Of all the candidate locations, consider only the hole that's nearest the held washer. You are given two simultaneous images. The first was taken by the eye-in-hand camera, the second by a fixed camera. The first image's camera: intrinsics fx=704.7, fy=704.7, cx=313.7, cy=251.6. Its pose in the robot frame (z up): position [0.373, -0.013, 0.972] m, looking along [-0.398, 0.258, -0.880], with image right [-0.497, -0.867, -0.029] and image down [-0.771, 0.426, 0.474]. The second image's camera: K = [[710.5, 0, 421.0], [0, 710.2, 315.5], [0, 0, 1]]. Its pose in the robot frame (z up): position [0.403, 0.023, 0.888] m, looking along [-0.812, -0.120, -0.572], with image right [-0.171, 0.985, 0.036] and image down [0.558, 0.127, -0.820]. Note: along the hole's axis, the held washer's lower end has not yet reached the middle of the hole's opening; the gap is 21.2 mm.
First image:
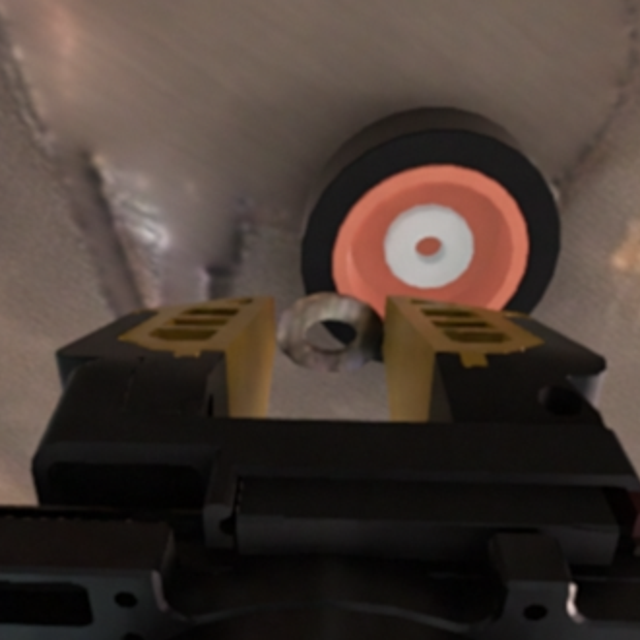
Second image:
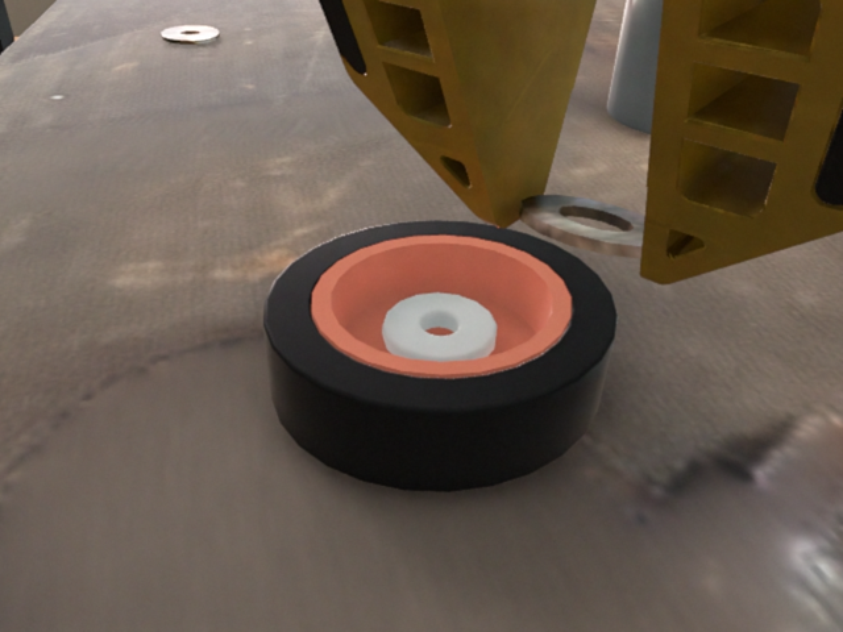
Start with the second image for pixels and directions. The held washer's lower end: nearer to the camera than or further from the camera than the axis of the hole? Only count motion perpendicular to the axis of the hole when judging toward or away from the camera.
nearer
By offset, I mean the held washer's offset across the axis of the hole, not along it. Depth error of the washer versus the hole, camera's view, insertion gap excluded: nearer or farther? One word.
nearer
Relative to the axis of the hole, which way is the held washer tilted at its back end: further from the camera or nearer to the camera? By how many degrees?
further, 11 deg
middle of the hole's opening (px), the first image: [430, 261]
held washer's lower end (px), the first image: [331, 331]
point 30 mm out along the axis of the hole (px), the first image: [445, 326]
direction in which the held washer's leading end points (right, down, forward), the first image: [0.03, -0.65, 0.76]
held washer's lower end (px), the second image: [592, 229]
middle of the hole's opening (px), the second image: [441, 294]
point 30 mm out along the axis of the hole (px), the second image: [450, 154]
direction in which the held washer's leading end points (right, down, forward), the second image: [-0.17, 0.89, 0.42]
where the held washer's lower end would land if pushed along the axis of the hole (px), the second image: [573, 327]
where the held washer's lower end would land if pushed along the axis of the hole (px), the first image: [331, 286]
